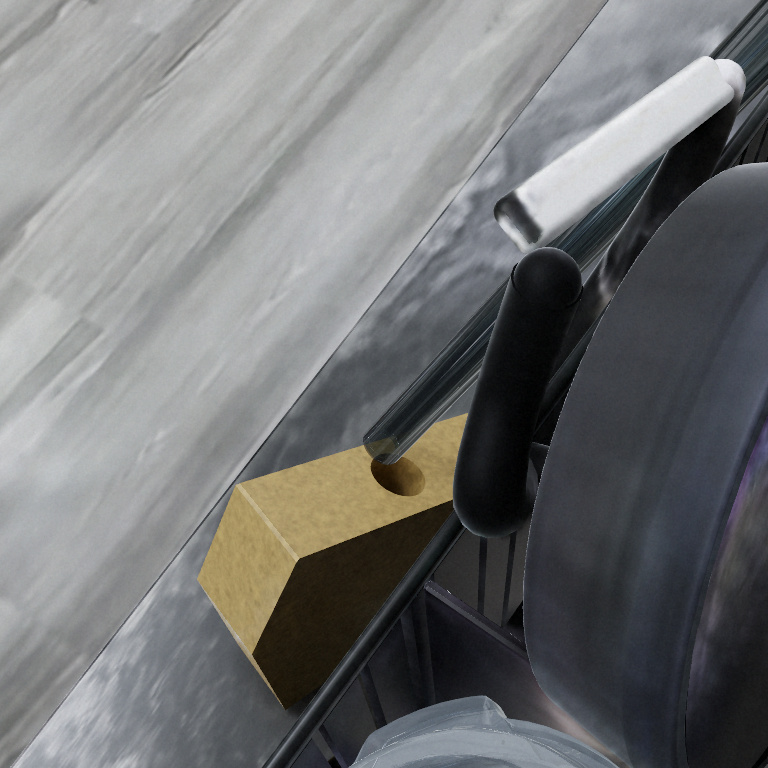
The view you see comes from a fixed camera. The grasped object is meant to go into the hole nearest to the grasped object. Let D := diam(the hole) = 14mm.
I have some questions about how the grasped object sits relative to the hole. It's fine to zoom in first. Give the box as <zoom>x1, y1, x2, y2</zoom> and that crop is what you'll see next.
<zoom>270, 280, 530, 540</zoom>
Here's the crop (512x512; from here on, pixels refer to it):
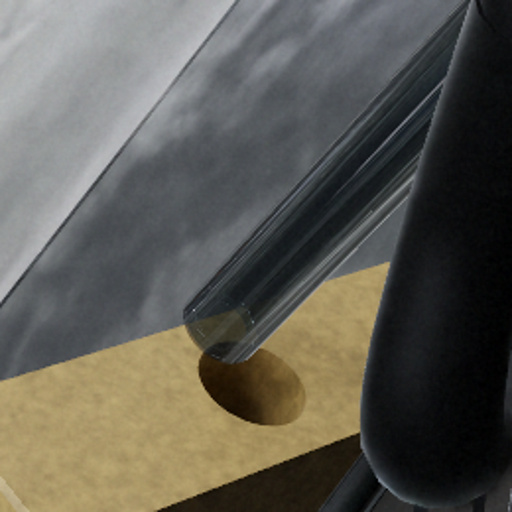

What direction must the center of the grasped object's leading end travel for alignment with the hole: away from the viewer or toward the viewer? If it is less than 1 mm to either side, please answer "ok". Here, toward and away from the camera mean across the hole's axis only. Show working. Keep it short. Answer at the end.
Leading end at (220, 326), hole at (252, 383)
Gap along the axis ≈ 2.6 mm
Pushed straight in, it lands at (212, 342)
Its miss has a component of 17.7 px away from the viewer
Scale that way ≈ 5.15 px/mm
Offset = 17.7 / 5.15 = 3.4 mm
Answer: Toward

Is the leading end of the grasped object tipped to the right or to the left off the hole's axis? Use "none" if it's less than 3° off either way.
Left

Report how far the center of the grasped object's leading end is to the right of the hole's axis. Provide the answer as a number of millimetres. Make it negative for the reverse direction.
-6.5

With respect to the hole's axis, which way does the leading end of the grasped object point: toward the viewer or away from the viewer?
Away

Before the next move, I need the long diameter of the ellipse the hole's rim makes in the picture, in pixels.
116 px

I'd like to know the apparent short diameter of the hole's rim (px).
73 px

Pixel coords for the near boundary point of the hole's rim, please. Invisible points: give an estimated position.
(235, 416)

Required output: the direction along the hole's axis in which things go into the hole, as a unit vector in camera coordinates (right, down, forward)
[-0.36, 0.74, 0.57]

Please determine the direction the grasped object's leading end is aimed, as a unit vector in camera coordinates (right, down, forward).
[-0.48, 0.55, 0.68]

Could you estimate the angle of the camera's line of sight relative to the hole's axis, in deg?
51°

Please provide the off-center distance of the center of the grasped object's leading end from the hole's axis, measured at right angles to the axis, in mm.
7.4 mm
